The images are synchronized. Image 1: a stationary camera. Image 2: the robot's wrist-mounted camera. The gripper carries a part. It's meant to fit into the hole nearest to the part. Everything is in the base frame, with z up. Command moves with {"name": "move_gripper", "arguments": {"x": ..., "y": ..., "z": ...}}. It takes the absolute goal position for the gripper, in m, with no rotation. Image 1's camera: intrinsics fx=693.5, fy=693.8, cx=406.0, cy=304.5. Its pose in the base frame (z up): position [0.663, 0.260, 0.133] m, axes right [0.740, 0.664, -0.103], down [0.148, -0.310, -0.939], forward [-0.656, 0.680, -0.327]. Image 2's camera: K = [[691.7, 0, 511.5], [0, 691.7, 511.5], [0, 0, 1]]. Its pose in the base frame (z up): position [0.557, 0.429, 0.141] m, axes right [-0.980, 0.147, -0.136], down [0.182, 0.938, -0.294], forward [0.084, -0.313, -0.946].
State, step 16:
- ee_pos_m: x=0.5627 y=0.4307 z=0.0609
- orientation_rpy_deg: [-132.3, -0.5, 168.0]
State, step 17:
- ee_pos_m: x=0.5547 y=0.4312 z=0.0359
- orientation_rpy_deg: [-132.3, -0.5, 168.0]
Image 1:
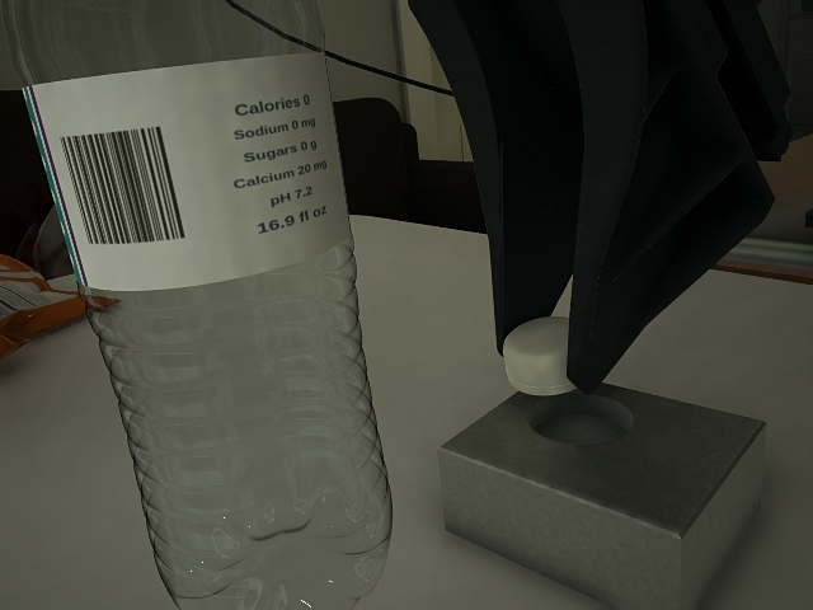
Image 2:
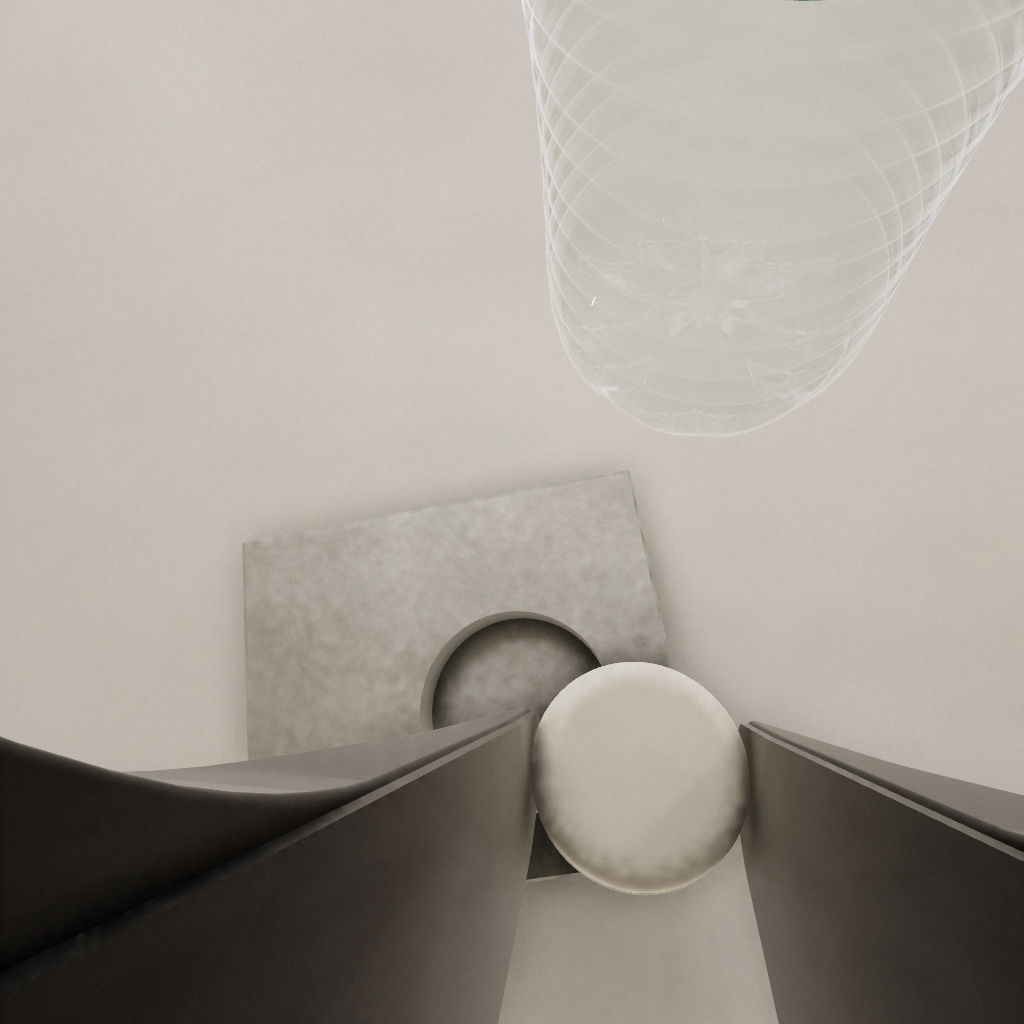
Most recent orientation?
[-132.3, -0.5, 168.0]
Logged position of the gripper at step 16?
x=0.5627 y=0.4307 z=0.0609
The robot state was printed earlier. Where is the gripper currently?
x=0.5547 y=0.4312 z=0.0359
